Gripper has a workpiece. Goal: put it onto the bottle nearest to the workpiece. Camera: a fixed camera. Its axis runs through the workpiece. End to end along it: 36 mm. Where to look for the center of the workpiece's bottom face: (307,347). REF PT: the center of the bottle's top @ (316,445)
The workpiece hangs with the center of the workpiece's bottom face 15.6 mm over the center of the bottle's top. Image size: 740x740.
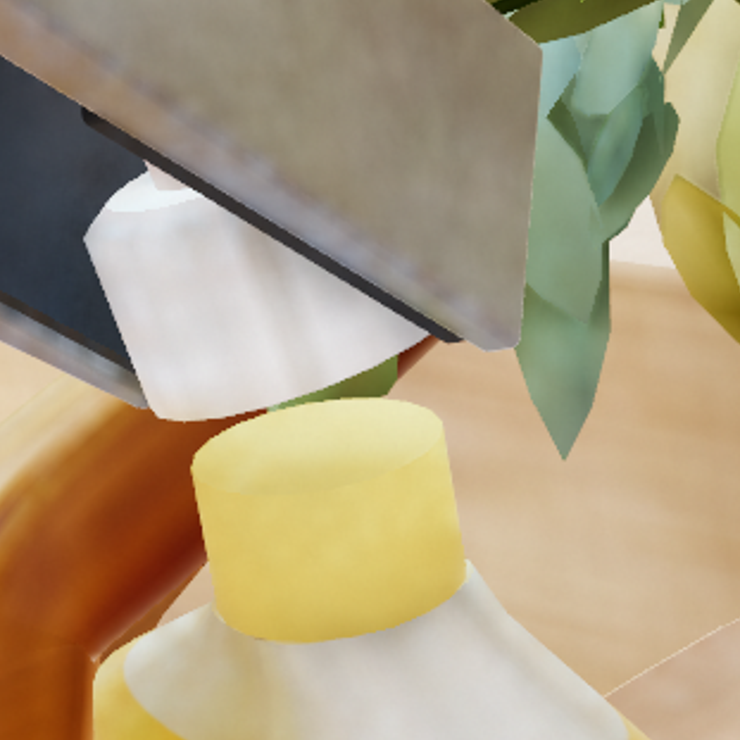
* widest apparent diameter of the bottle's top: 251 px
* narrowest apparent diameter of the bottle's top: 87 px
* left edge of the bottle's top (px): (190,467)
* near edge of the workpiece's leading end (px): (313,392)
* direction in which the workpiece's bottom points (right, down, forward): [0.36, 0.92, 0.15]
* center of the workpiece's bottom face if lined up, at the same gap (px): (290,296)
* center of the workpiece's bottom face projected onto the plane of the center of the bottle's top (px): (335,504)
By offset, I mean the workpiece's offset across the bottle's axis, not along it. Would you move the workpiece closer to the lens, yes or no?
No
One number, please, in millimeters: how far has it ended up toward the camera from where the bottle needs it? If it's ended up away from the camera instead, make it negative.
+16.5 mm
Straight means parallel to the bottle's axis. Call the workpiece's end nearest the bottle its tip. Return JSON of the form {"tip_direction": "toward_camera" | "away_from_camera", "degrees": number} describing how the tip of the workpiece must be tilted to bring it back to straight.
{"tip_direction": "away_from_camera", "degrees": 4}
